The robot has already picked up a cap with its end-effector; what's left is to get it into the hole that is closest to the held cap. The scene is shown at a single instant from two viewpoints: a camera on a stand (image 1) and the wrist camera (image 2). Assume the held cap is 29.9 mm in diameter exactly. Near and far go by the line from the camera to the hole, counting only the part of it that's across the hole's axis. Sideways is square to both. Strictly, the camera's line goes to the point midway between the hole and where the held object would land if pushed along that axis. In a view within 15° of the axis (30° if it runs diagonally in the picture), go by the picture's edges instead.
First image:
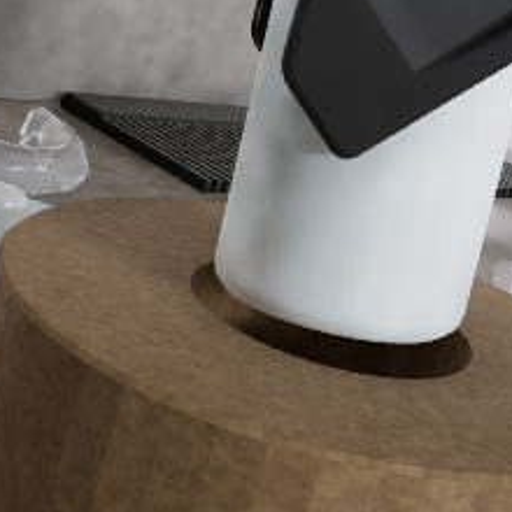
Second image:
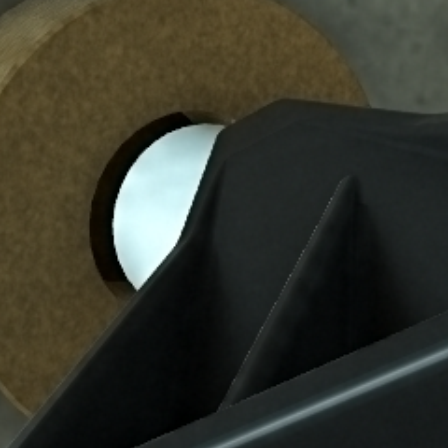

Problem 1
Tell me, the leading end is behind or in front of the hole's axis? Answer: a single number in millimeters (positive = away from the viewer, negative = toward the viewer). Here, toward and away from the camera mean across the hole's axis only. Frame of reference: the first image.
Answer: -0.8

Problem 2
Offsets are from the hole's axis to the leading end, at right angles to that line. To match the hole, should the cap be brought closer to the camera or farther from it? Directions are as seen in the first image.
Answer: Farther

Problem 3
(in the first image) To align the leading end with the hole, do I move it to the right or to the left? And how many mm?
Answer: Right, 0.1 mm

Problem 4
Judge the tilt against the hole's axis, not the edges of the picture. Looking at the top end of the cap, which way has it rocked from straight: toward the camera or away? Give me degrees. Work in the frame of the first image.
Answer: Away from the camera, 3°

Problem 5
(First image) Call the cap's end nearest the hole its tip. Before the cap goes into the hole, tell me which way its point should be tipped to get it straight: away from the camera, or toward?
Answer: Away

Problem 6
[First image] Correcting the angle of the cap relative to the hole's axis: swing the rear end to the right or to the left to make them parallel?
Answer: Right

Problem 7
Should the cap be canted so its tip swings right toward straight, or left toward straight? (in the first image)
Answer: Left

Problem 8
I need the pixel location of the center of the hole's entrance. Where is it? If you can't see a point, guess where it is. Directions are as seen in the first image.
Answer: (333, 314)

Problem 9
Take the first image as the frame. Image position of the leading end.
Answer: (336, 303)

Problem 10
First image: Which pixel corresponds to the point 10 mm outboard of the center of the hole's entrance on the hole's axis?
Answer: (357, 236)

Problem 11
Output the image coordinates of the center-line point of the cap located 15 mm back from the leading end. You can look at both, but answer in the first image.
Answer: (365, 181)

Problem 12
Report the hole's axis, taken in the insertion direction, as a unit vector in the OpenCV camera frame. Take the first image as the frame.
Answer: [-0.30, 0.94, 0.19]

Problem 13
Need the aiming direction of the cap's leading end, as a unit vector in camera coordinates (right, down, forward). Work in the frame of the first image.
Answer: [-0.25, 0.96, 0.14]

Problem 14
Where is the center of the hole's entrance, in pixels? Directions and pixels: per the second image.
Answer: (189, 216)

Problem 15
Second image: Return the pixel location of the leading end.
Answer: (192, 214)

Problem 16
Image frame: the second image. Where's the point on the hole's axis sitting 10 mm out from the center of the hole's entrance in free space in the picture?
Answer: (216, 229)

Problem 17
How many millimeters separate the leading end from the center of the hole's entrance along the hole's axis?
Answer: 1.6 mm

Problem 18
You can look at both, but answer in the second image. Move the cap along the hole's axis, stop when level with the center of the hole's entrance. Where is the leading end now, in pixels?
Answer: (188, 212)

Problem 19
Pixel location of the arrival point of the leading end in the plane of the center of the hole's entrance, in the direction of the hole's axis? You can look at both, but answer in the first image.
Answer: (332, 316)
